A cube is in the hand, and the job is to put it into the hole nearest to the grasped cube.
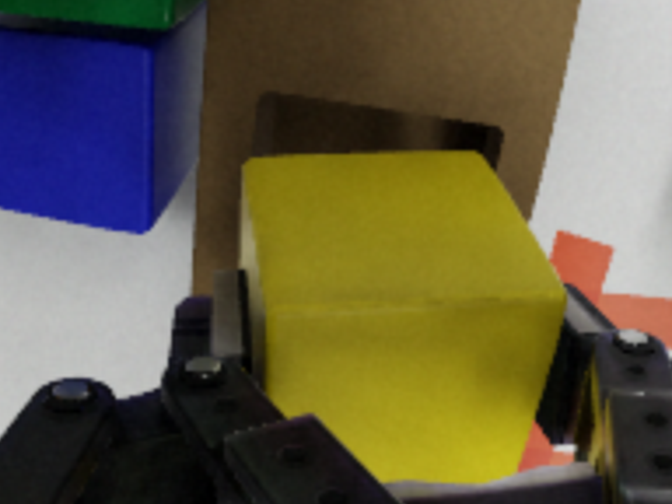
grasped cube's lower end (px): [355, 251]
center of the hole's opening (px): [363, 216]
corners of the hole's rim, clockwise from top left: [256, 87], [505, 128], [456, 331], [238, 291]
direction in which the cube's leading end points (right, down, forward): [-0.01, -0.47, 0.88]
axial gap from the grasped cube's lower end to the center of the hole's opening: 14.4 mm
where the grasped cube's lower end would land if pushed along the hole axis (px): [362, 219]
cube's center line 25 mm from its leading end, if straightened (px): [341, 317]

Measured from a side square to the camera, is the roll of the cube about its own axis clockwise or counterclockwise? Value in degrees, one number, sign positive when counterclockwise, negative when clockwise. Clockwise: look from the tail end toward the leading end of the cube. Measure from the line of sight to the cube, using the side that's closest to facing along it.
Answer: -17

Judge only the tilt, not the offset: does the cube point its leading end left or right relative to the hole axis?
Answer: left

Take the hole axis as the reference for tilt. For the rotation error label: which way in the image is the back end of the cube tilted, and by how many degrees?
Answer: Right, 16°

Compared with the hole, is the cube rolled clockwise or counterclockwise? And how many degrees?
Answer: 4° counterclockwise
